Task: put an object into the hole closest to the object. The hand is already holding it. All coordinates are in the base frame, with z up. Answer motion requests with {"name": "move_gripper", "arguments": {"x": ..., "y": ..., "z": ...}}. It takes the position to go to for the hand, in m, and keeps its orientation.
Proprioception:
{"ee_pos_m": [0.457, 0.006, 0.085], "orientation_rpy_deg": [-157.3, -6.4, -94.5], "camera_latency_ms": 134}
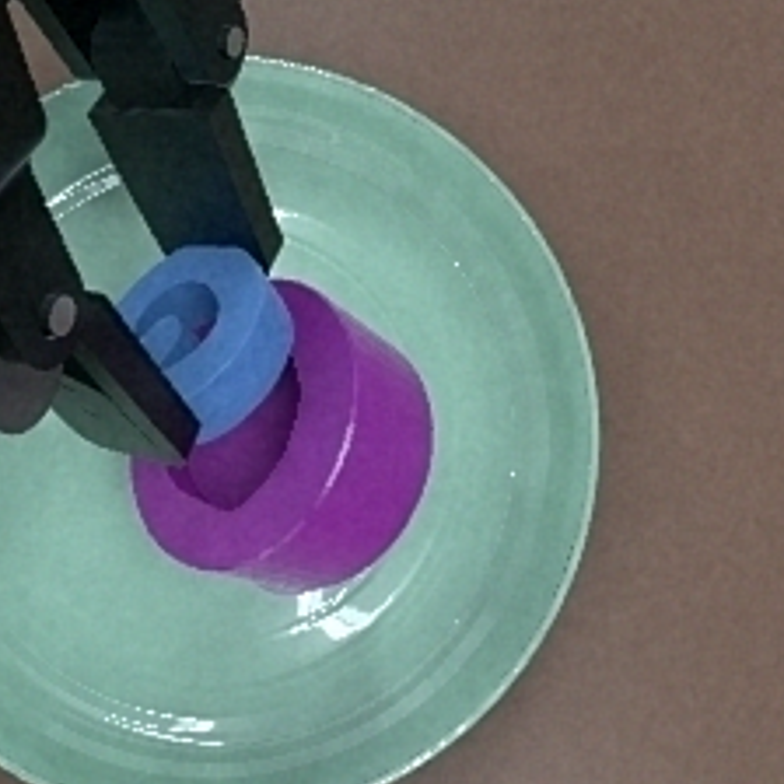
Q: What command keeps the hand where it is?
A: {"name": "move_gripper", "arguments": {"x": 0.457, "y": 0.006, "z": 0.085}}
